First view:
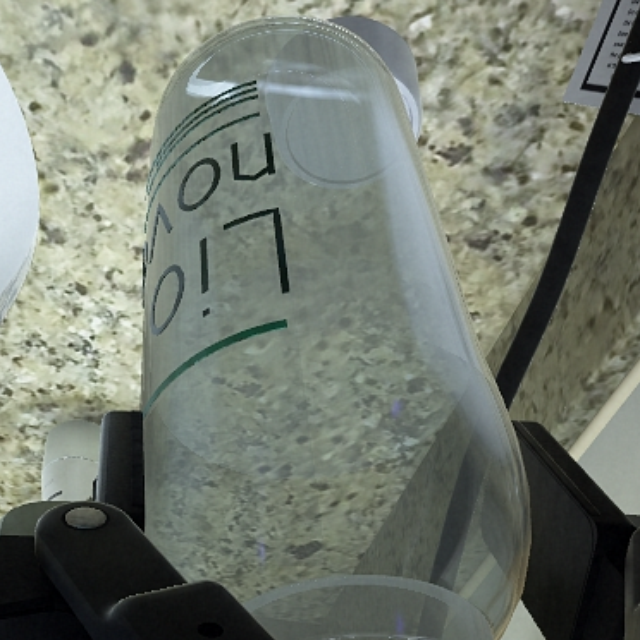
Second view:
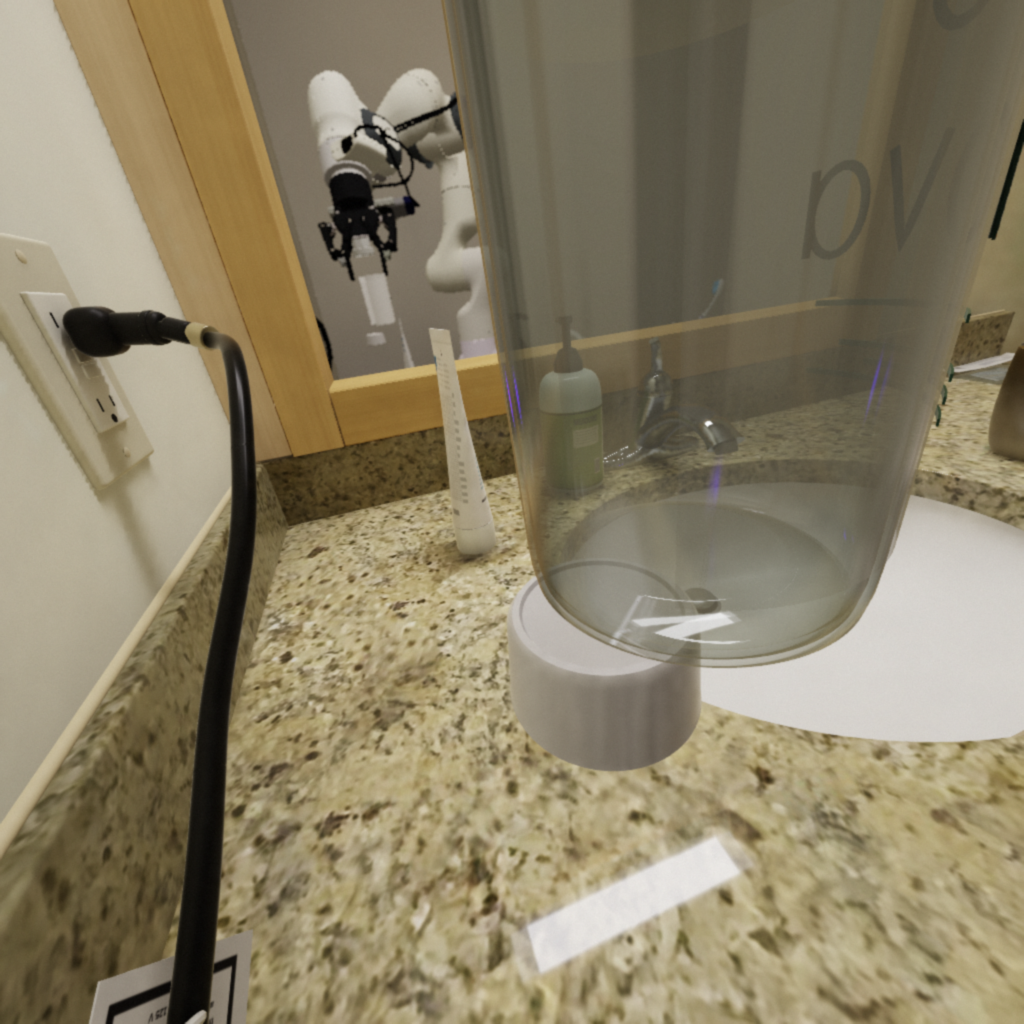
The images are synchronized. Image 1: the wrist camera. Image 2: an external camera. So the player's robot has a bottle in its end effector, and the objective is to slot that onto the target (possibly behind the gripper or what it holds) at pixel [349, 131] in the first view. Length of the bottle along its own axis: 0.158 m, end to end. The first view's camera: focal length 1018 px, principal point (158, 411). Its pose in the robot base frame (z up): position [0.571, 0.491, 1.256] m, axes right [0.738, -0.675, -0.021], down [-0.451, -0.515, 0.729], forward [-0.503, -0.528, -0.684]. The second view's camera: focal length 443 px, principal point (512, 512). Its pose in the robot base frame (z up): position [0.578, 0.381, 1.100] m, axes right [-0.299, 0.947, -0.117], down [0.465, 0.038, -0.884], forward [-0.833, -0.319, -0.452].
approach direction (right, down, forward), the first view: [0.02, -0.73, 0.68]
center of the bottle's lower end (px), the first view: (276, 126)
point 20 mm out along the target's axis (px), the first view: (359, 180)
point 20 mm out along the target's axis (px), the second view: (595, 507)
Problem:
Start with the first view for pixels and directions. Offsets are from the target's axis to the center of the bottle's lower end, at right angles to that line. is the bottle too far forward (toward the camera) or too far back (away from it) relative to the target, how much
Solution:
too far forward, 7.3 mm
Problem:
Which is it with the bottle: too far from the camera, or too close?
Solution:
Too close to the camera, 7.3 mm.
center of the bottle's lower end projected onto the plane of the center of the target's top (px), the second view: (681, 577)
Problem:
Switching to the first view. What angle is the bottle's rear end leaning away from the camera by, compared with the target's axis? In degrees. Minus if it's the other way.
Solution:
1
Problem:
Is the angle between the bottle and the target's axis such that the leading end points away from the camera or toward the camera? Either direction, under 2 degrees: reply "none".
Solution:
none
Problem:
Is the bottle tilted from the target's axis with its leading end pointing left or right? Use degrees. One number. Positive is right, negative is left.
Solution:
-1
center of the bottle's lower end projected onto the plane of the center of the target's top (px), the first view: (275, 118)
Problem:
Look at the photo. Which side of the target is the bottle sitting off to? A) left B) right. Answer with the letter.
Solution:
A
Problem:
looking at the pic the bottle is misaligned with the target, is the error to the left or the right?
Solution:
to the left
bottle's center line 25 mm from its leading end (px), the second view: (686, 432)
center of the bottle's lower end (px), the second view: (682, 561)
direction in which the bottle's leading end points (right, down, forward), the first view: [0.00, -0.74, 0.67]
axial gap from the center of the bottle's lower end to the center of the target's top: 3.7 mm
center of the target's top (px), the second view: (598, 606)
